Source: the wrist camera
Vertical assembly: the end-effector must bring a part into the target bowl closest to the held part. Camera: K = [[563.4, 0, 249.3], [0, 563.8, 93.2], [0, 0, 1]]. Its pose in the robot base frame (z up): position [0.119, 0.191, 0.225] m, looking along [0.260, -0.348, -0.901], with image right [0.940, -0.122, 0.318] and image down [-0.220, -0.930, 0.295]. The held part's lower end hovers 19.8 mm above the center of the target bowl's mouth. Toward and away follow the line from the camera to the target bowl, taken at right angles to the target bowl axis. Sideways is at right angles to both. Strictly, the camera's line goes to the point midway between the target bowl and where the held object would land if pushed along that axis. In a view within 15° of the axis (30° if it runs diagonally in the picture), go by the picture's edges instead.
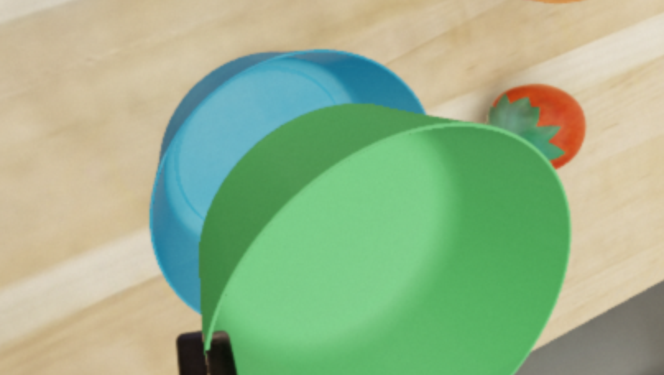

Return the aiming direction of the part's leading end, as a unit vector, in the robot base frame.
[-0.03, 0.05, -1.00]
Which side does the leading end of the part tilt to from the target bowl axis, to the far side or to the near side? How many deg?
Near side, 3 deg
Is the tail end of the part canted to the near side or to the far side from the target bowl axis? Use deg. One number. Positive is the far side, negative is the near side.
3
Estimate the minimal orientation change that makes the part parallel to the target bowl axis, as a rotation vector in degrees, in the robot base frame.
[-3, -2, 0]
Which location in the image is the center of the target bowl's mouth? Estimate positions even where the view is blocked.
(304, 200)
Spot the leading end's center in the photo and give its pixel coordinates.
(327, 228)
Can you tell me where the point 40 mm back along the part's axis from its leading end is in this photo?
(391, 301)
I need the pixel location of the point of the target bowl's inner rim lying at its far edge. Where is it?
(376, 283)
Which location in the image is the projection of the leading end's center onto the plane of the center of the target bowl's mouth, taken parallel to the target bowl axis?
(304, 202)
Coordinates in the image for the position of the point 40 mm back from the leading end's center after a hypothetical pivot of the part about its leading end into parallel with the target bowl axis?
(388, 298)
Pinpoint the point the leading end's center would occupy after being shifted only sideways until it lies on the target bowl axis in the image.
(326, 226)
